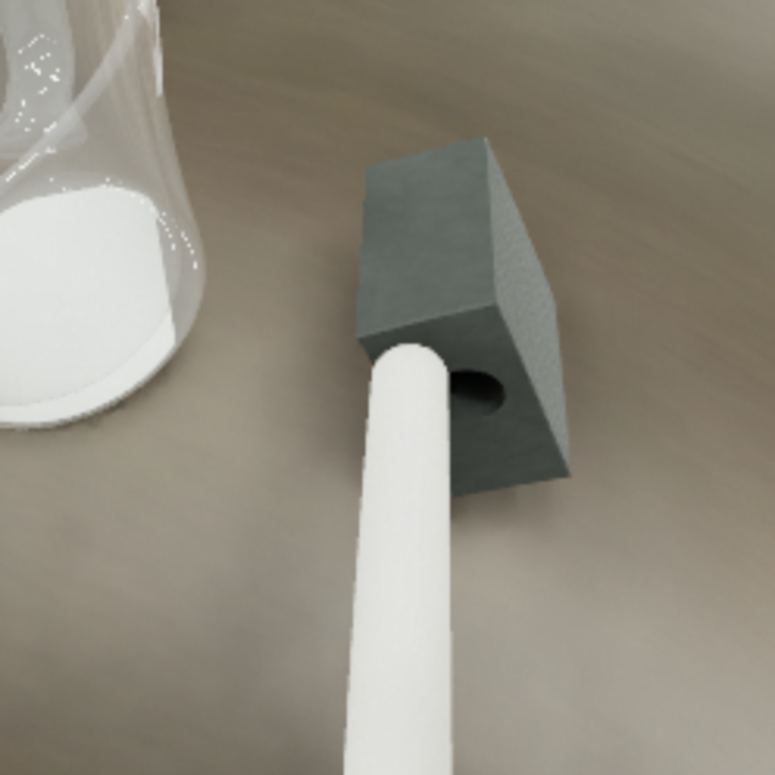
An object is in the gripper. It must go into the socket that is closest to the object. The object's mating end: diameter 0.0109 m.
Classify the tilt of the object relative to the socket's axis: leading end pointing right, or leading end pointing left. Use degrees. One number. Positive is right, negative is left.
0

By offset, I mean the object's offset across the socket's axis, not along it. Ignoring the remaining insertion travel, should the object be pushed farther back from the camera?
Yes.

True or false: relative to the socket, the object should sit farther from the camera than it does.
True

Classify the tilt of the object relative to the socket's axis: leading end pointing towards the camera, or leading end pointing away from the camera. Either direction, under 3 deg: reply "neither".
away

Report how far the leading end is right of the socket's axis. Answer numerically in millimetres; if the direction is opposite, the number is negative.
-8.4
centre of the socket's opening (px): (467, 395)
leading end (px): (410, 366)
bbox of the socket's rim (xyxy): [428, 369, 505, 419]
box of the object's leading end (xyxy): [376, 340, 443, 390]
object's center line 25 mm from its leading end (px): (406, 463)
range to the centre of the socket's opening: 17.3 cm
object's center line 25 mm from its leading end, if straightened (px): (408, 483)
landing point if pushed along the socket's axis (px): (410, 359)
